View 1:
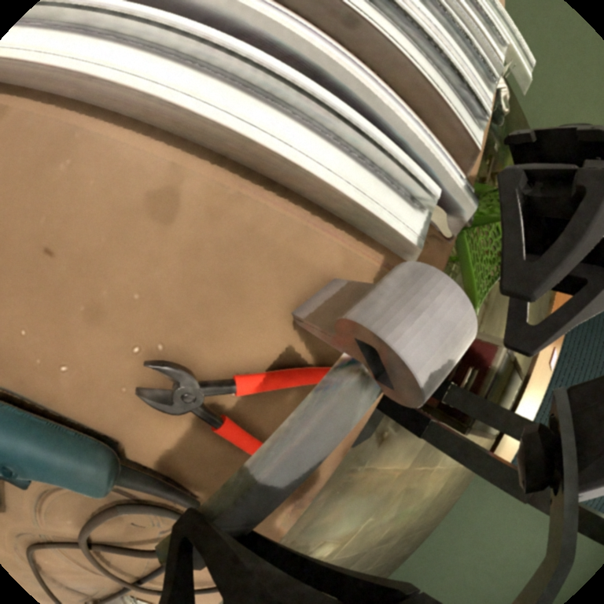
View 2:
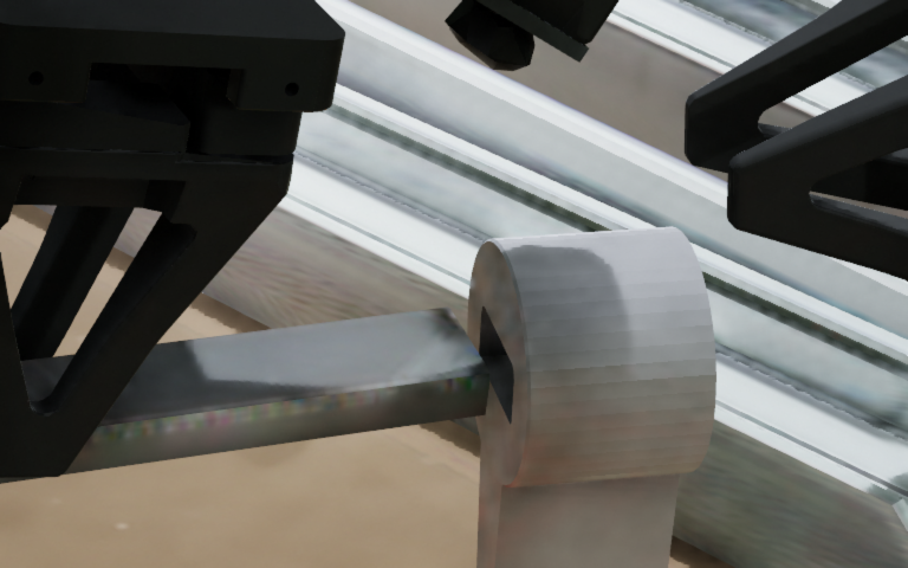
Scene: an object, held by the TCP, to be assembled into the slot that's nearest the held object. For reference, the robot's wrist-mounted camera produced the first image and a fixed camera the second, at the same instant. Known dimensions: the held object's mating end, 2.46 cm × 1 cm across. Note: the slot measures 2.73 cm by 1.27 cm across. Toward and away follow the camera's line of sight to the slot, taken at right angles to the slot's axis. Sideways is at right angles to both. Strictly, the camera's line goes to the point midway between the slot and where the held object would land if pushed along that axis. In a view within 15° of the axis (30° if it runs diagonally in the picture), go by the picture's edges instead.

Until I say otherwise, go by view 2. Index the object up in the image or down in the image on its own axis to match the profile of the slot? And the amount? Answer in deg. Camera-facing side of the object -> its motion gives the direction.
6° up
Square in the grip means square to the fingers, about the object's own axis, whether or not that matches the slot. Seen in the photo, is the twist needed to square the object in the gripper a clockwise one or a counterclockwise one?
It's a counterclockwise twist.
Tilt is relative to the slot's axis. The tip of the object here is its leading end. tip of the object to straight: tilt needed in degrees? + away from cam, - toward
-9°
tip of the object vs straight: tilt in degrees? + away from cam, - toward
+9°
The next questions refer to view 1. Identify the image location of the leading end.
(365, 373)
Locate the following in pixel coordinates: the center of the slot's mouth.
(375, 365)
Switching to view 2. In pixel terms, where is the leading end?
(466, 358)
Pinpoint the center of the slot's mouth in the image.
(496, 363)
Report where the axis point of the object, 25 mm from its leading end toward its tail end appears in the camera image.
(349, 374)
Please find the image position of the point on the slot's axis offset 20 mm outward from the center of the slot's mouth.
(398, 370)
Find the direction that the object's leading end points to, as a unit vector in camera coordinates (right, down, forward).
[0.92, -0.11, 0.37]
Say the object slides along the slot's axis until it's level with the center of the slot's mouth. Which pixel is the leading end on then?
(494, 356)
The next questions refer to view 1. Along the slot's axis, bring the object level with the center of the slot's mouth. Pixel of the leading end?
(375, 363)
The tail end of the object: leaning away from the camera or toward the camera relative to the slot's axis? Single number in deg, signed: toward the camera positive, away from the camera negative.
-5
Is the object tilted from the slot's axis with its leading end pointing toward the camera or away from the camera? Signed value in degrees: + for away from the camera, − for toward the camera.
-5
